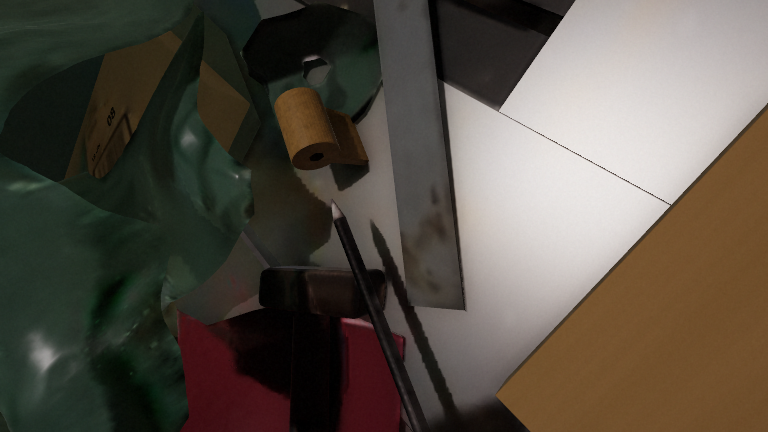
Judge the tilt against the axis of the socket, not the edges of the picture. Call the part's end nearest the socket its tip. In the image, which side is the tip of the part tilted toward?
Left
